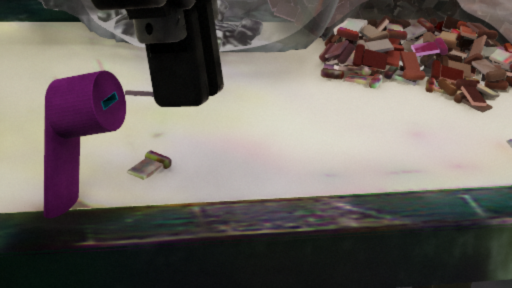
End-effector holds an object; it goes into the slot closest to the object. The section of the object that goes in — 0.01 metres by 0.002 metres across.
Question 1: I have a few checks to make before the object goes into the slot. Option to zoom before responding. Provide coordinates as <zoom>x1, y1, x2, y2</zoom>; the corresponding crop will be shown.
<zoom>80, 50, 180, 150</zoom>
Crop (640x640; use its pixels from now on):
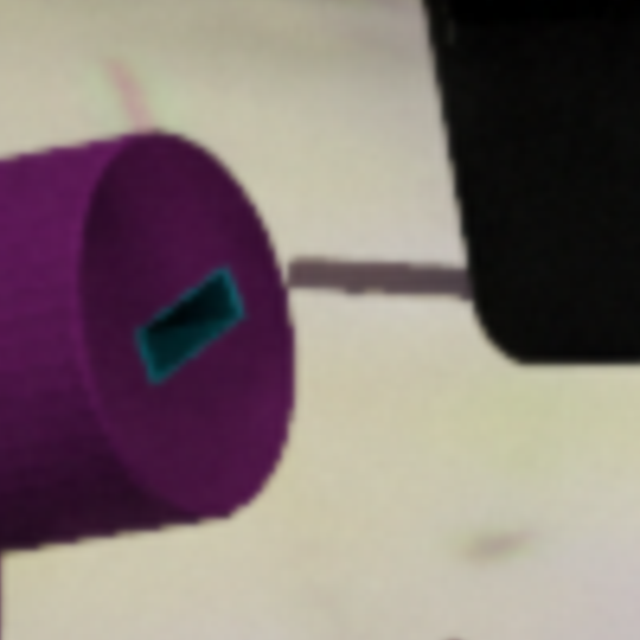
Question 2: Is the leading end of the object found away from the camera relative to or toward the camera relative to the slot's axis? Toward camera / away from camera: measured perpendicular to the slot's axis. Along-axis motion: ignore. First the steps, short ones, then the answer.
Leading end at (327, 277), slot at (190, 324)
Gap along the axis ≈ 7.7 mm
Pushed straight in, it lands at (225, 295)
Its miss has a component of 39.6 px away from the camera
Scale that way ≈ 8.4 px/mm
Offset = 39.6 / 8.4 = 4.7 mm
=> away
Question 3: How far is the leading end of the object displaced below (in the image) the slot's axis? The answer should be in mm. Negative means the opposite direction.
-1.5
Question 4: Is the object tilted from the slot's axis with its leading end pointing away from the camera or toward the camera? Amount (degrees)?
toward, 1 degree
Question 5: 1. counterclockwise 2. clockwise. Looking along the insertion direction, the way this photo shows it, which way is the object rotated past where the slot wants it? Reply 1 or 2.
2
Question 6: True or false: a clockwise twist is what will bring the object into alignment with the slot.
False
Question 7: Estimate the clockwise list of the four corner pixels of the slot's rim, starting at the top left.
(140, 332), (222, 271), (238, 316), (157, 379)
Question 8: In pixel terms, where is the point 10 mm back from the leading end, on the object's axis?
(465, 284)
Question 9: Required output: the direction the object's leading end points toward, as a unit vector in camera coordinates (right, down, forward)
[-0.92, -0.07, 0.38]
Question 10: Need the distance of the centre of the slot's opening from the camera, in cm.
42.2 cm
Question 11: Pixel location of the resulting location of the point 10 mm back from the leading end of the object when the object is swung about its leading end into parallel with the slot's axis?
(461, 253)
